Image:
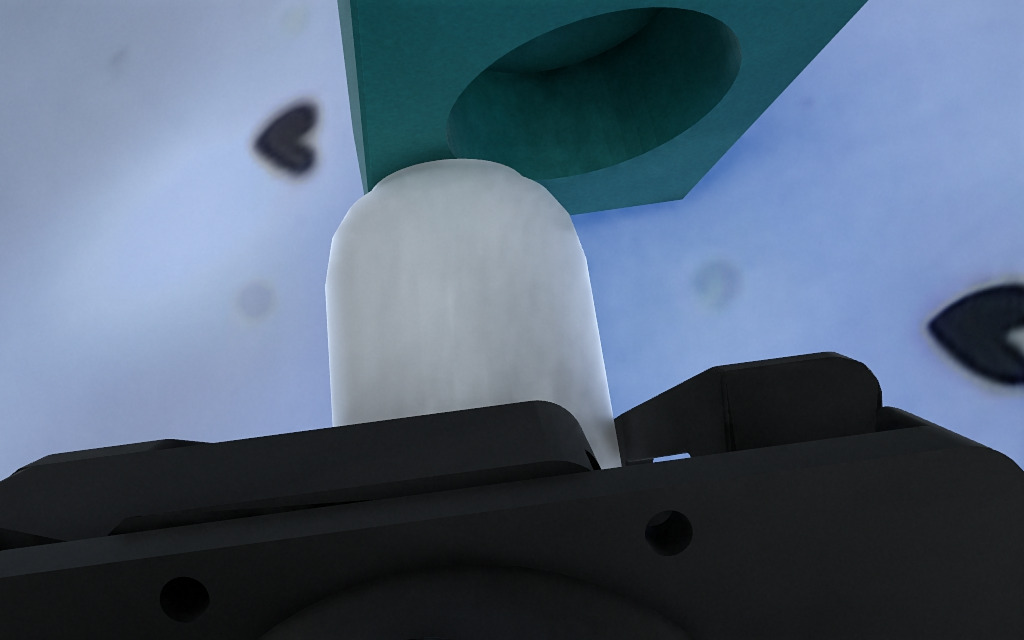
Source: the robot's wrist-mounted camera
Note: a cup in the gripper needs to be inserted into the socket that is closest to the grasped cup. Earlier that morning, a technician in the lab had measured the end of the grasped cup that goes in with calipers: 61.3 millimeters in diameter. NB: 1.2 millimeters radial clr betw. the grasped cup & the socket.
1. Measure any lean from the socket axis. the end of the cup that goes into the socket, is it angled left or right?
right
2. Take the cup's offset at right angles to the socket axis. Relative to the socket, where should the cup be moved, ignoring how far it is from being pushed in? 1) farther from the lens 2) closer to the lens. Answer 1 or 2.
2
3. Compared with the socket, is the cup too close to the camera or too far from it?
Too far
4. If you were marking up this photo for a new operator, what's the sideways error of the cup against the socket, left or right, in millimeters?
Left, 36.3 mm
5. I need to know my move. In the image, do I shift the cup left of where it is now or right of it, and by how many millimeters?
Right of it, 36.3 mm
